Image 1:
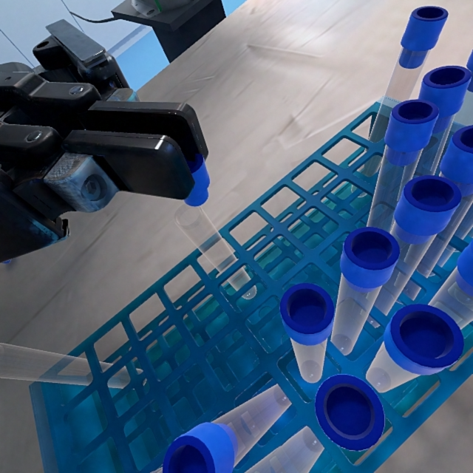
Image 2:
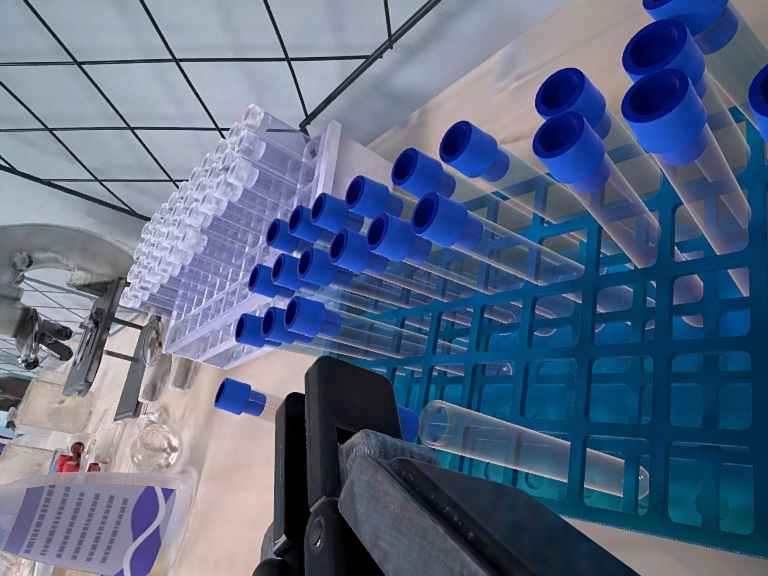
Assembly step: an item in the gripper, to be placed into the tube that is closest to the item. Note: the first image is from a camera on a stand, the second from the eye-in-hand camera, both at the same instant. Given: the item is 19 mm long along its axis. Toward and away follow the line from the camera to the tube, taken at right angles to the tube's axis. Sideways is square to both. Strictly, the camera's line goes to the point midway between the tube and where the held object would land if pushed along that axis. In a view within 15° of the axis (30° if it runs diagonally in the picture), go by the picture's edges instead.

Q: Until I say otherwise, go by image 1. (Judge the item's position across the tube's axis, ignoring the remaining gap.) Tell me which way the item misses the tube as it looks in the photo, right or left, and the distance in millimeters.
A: Right, 6.6 millimeters
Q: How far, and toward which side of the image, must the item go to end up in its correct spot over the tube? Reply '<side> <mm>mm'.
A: left 6.6mm
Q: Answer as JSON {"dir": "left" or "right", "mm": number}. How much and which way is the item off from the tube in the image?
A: {"dir": "right", "mm": 6.6}
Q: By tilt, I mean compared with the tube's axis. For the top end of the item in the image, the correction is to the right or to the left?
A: left
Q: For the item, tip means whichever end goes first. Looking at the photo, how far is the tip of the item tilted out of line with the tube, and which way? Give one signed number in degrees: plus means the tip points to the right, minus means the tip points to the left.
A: -10°
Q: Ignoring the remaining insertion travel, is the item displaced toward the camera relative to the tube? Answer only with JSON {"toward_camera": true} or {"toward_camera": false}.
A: {"toward_camera": false}
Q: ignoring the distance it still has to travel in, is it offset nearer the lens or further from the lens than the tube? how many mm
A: further from the lens, 3.0 mm
